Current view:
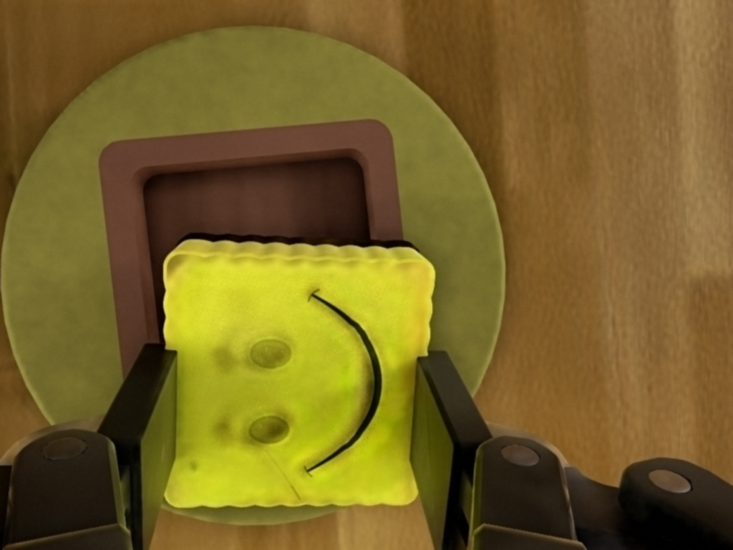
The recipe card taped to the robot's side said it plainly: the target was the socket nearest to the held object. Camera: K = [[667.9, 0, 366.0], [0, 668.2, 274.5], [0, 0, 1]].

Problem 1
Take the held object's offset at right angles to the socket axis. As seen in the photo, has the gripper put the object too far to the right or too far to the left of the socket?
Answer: It has put it too far to the right.
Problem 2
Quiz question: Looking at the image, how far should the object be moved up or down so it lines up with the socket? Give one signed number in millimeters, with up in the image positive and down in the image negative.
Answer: +17 mm
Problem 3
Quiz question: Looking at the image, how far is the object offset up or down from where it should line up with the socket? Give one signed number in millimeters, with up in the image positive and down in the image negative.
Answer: -17 mm
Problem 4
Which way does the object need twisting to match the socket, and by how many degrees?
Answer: Counterclockwise, 8°
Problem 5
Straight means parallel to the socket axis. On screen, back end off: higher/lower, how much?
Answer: Lower, 11°
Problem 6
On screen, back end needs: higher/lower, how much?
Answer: Higher, 11°
